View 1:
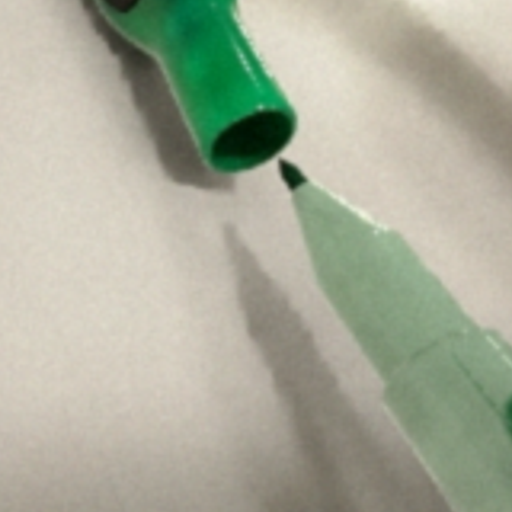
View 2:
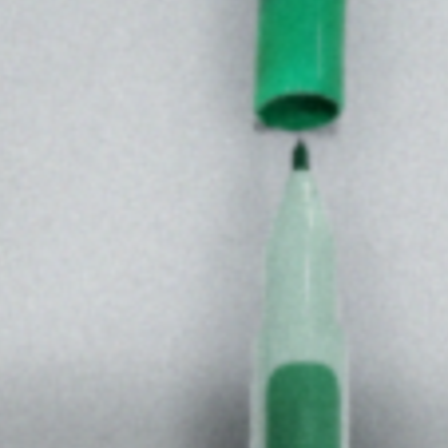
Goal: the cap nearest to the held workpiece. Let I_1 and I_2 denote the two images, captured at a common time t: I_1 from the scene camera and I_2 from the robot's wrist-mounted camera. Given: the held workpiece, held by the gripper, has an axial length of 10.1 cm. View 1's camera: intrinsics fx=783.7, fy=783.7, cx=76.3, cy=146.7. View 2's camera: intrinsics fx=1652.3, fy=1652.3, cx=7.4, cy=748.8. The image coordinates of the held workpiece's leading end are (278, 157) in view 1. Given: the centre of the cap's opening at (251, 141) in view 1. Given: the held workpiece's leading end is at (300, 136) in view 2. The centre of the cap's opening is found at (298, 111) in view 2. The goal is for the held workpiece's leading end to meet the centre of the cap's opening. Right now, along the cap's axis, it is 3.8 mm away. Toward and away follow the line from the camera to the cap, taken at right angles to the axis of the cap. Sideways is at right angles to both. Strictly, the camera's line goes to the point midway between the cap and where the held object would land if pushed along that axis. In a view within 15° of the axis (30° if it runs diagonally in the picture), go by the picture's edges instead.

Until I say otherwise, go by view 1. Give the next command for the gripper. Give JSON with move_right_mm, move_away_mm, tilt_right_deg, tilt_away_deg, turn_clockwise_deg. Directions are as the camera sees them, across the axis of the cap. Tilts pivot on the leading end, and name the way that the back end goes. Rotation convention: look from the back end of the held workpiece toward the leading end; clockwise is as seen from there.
{"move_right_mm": -1.5, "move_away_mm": 1.1, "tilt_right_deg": -7, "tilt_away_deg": 5, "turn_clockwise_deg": 0}
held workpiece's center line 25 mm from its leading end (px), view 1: (441, 370)
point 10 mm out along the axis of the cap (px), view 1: (293, 219)
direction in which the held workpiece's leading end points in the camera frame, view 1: [-0.32, -0.64, 0.70]
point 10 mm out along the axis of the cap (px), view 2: (297, 196)
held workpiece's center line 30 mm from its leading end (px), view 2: (299, 381)
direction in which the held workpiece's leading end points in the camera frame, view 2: [0.04, -0.98, 0.21]
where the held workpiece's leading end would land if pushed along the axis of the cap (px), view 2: (300, 104)
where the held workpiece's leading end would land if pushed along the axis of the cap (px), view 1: (262, 129)
